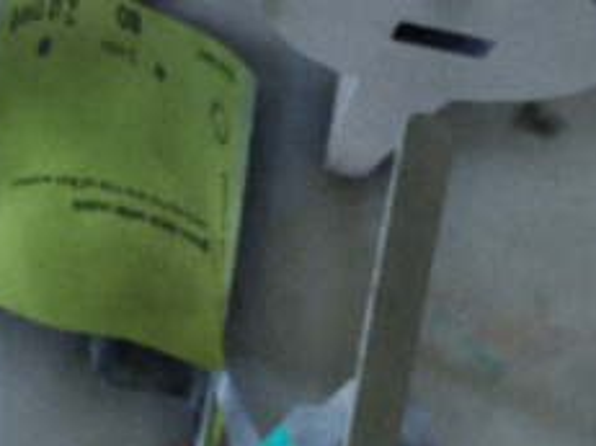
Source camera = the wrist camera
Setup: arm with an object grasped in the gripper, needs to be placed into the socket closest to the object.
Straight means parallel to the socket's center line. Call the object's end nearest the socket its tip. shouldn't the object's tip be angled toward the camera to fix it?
yes
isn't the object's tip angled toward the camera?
no
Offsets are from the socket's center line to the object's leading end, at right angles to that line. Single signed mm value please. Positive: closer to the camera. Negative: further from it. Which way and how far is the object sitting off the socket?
-5.1
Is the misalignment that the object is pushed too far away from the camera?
Yes
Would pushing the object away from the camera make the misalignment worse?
Yes
